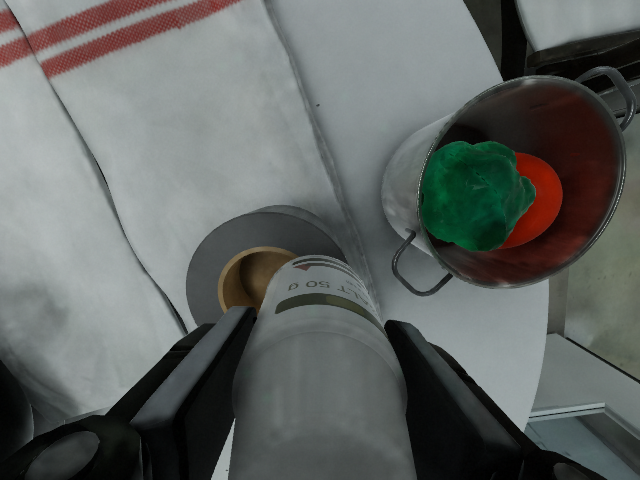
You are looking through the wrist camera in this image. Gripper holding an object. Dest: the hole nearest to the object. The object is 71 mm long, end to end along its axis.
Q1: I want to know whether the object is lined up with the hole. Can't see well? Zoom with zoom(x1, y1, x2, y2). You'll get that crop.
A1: zoom(120, 100, 500, 480)
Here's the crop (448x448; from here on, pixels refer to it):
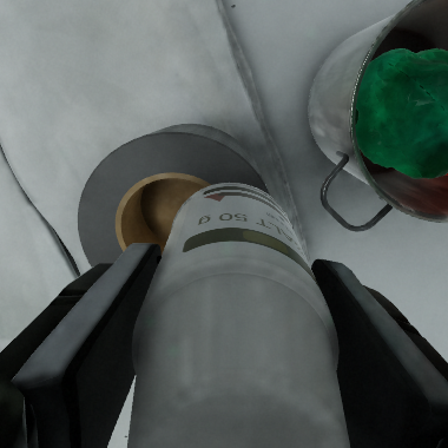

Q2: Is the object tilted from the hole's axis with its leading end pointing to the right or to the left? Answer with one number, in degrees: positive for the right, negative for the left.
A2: 1.0

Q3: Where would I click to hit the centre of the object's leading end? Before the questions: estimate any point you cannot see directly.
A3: [233, 240]

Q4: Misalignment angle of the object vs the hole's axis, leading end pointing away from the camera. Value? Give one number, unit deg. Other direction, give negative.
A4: 3.5

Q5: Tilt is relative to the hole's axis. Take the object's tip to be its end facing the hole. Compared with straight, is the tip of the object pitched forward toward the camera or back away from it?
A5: The tip is pitched back away from the camera.

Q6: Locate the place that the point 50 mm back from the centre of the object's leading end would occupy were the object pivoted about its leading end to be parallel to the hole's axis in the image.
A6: [236, 368]

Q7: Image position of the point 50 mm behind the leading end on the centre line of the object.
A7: [235, 354]

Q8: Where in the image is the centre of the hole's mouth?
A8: [177, 231]

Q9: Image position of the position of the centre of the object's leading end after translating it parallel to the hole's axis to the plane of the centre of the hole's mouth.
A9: [232, 217]

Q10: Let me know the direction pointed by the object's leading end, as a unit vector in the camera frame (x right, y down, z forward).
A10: [-0.02, -0.16, 0.99]

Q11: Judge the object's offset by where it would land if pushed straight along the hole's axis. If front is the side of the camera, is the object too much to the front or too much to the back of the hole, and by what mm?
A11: Too much to the front, 11.4 mm.

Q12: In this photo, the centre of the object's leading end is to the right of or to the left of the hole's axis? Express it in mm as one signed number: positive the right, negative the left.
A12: 22.8
